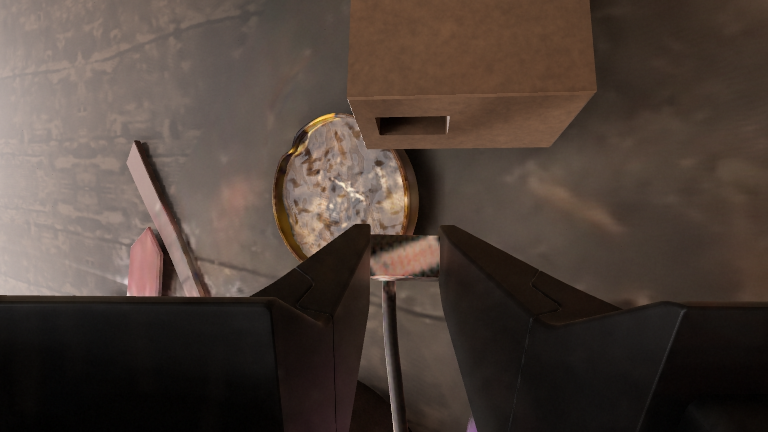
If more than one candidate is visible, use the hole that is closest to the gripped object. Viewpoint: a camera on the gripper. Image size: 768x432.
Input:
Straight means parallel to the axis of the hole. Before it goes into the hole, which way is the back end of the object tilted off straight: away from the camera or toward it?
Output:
The back end is tilted 4° toward the camera.

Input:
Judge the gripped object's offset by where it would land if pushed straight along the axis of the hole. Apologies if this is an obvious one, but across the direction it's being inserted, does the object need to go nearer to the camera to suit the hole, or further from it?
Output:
nearer

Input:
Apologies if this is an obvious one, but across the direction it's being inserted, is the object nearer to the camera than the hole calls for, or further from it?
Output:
further

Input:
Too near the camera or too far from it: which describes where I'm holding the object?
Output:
Too far from it.

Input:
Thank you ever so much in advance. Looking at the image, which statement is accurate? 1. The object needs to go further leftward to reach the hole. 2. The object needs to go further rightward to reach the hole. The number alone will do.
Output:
2

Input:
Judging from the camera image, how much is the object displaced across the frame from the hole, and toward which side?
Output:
2 mm toward the left
